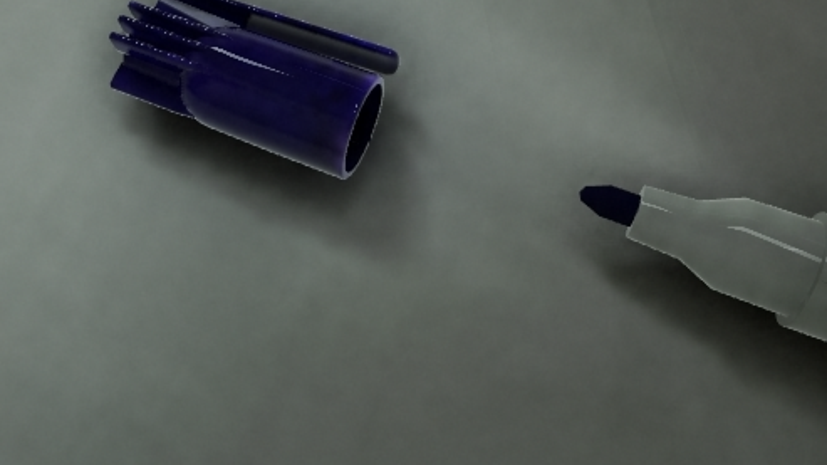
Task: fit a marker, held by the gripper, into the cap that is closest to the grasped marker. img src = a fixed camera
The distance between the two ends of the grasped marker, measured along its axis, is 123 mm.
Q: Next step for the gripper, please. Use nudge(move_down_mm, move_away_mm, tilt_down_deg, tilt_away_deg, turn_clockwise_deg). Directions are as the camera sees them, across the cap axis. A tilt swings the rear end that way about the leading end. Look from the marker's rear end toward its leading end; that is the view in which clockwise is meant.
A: nudge(1.9, 0.2, 1, 1, 0)
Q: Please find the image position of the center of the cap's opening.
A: x=363, y=128
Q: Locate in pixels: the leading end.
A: x=579, y=191
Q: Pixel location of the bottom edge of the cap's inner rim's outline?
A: x=347, y=172
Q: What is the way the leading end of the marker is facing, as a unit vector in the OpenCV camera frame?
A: [-0.92, -0.33, 0.22]
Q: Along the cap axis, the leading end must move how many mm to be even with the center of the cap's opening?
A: 30.6 mm
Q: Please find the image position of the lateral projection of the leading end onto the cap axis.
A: x=574, y=205
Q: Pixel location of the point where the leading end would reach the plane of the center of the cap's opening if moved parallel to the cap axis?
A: x=367, y=115
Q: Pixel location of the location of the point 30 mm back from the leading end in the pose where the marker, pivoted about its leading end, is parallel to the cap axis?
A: x=811, y=275
